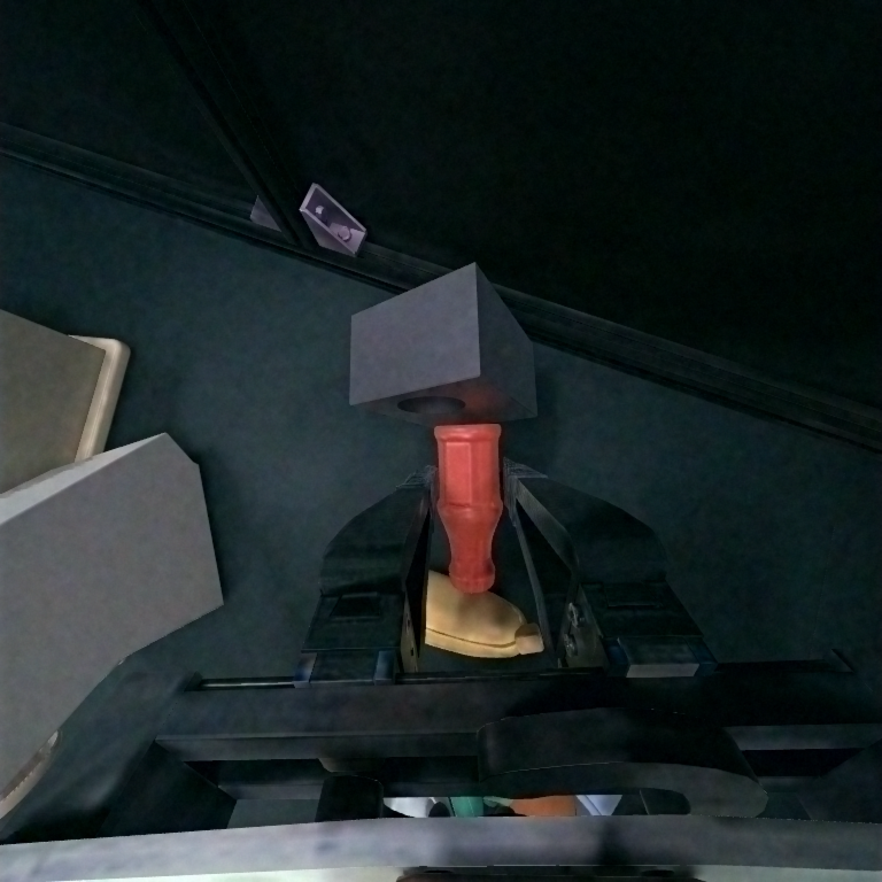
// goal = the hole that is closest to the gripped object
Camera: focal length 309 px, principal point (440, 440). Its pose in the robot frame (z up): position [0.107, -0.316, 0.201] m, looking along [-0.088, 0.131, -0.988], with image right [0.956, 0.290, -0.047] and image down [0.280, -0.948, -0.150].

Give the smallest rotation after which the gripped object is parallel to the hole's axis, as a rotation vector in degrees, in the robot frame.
[-11, -4, 0]

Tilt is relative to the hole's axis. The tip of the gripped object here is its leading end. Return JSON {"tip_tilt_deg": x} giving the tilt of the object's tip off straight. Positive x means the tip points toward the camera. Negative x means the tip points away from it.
{"tip_tilt_deg": 12}

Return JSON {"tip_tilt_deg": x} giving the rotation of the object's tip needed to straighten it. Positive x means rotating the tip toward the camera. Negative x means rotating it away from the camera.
{"tip_tilt_deg": -12}

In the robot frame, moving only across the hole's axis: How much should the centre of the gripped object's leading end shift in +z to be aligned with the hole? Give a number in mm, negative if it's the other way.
0

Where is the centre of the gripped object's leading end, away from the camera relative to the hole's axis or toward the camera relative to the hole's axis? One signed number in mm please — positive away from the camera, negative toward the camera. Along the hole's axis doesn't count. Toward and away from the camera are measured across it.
0

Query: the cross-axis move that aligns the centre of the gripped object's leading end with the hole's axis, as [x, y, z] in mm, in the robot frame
[-15.3, -5.0, -0.2]

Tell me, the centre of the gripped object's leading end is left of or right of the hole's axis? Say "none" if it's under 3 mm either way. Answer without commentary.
Right

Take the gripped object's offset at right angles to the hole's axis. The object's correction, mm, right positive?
-16 mm

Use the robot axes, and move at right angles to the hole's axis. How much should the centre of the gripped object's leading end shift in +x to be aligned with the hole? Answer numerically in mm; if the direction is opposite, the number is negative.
-15
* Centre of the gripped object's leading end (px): (467, 424)
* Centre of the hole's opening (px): (431, 405)
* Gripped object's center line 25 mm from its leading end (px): (469, 478)
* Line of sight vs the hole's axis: 75°
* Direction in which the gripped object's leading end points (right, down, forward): [-0.04, -1.00, -0.05]
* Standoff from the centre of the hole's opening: 9 mm
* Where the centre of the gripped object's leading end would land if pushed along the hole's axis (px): (466, 404)
